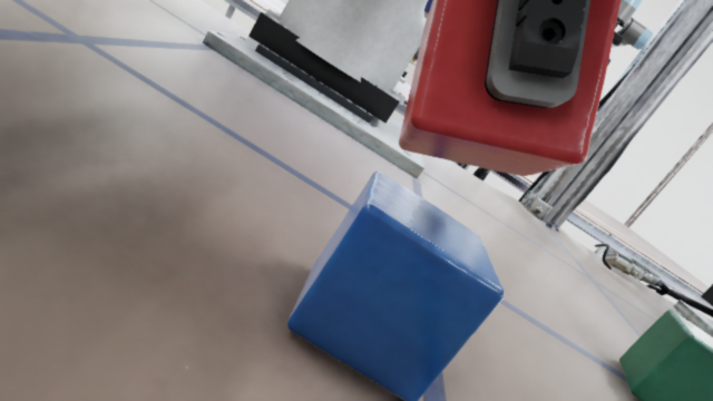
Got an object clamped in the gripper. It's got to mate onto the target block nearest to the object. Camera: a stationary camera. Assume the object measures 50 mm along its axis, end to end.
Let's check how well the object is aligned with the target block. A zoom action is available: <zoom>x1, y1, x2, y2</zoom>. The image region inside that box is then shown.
<zoom>280, 0, 650, 370</zoom>
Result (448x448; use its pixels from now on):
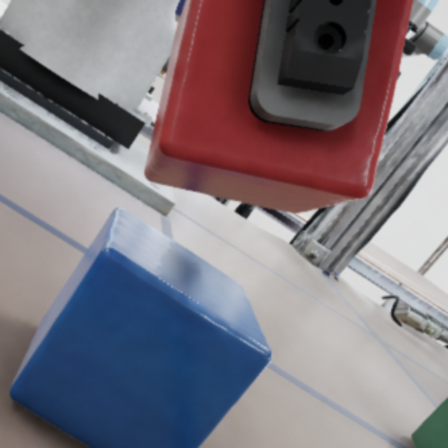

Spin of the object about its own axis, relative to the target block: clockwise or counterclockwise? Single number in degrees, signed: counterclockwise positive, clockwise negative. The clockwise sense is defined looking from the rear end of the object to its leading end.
-2

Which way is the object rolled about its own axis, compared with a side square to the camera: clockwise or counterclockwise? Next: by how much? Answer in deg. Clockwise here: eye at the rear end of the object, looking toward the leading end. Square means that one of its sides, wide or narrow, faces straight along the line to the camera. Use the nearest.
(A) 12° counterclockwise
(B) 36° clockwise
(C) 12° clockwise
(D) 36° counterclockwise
A

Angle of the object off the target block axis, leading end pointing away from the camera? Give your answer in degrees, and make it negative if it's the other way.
-15

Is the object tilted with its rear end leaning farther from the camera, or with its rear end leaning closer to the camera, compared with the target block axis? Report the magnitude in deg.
Farther, 15°

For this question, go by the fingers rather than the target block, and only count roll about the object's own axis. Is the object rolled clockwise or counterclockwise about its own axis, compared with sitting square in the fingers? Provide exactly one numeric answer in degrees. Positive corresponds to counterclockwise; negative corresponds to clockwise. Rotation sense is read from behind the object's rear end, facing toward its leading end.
-2

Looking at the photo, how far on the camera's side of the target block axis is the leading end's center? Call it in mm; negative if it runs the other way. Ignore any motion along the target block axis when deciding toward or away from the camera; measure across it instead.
2.2

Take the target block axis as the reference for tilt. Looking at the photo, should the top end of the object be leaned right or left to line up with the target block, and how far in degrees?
Right, 23°

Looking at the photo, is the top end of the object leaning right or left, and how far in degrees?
Left, 23°

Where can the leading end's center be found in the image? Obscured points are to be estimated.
(239, 189)

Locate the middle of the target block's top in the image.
(186, 268)

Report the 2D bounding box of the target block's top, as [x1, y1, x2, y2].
[105, 202, 277, 354]

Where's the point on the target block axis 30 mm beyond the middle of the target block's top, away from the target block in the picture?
(251, 178)

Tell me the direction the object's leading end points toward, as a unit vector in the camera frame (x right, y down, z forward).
[-0.22, 0.98, -0.02]

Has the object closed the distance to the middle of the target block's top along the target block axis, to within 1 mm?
No

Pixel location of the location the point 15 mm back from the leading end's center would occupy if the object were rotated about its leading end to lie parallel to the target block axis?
(274, 141)

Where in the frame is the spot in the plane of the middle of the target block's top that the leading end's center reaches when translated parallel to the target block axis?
(182, 267)
